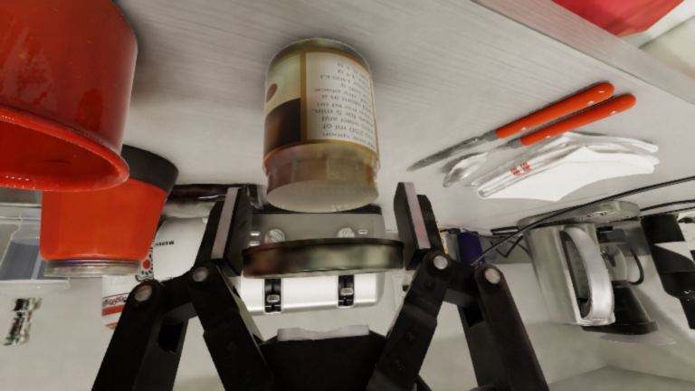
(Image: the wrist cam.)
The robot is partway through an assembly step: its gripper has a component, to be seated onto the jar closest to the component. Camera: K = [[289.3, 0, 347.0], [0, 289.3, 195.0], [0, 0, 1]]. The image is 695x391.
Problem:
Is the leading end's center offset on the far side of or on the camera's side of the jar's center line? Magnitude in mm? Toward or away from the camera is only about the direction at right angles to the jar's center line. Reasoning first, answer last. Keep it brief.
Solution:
Leading end at [324, 249], jar at [323, 199]
Gap along the axis ≈ 34.0 mm
Pushed straight on, it lands at [322, 182]
Its miss has a component of 16.2 px towards the camera
Scale that way ≈ 0.56 px/mm
Offset = 16.2 / 0.56 = 28.9 mm
Final answer: Camera's side, 28.9 mm
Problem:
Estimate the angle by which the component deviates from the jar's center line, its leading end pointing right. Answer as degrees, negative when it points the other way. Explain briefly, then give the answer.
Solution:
Leading end at [324, 249]
10 mm back along its center line: [325, 271]
If it were straight, that would be at [325, 271]
The difference has a component of 0.0 px right
At about 2.14 px/mm, that's 0.0 / 2.14 = 0.0 mm
Its rear end leans asin(0.0 / 10) = 0° that way
Final answer: 0
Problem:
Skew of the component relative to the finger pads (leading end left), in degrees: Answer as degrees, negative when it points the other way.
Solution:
0
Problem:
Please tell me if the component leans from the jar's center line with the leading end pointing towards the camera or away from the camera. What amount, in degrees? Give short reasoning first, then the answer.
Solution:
If it were straight, the component would be seen about 83° from end-on
It's seen about 84° from end-on
Its rear end leans 84 - 83 = 1° away from the camera, so its leading end points towards the camera
Final answer: Towards, 1 deg
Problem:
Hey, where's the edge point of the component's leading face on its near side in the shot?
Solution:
[324, 237]
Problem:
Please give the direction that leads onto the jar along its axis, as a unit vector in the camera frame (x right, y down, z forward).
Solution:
[-0.06, -0.95, 0.30]
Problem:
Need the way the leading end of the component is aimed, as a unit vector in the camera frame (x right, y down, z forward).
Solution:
[-0.06, -0.96, 0.29]
